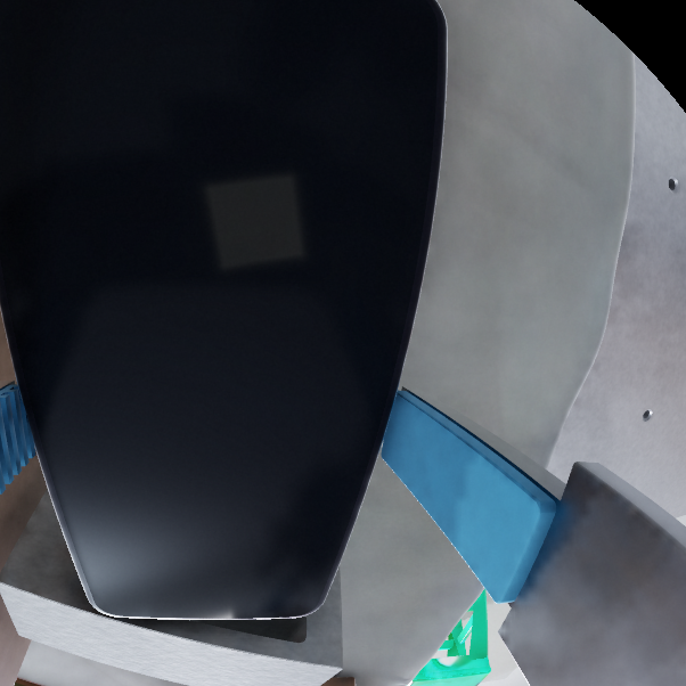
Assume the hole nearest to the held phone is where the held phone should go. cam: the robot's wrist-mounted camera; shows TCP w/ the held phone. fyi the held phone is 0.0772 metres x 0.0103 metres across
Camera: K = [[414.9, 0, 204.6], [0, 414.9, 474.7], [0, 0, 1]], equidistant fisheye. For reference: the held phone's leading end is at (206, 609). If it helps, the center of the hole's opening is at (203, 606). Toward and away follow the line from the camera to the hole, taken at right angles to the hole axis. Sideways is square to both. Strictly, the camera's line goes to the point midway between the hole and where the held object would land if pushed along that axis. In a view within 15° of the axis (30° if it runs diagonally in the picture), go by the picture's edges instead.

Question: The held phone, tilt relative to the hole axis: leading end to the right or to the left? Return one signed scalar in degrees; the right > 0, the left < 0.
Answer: 11.7
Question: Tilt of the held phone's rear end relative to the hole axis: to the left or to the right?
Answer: Left
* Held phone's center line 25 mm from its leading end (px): (206, 566)
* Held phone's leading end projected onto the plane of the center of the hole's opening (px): (202, 618)
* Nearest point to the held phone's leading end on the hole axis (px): (207, 597)
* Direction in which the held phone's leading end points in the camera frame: [0.00, 0.76, 0.65]
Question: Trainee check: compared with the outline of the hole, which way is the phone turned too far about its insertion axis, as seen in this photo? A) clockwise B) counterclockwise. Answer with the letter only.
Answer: B
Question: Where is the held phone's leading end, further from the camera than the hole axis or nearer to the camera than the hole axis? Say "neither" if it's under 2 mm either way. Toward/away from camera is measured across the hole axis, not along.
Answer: Nearer
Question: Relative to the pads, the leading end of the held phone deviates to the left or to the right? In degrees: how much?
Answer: Right, 0.4°
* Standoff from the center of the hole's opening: 7.4 mm
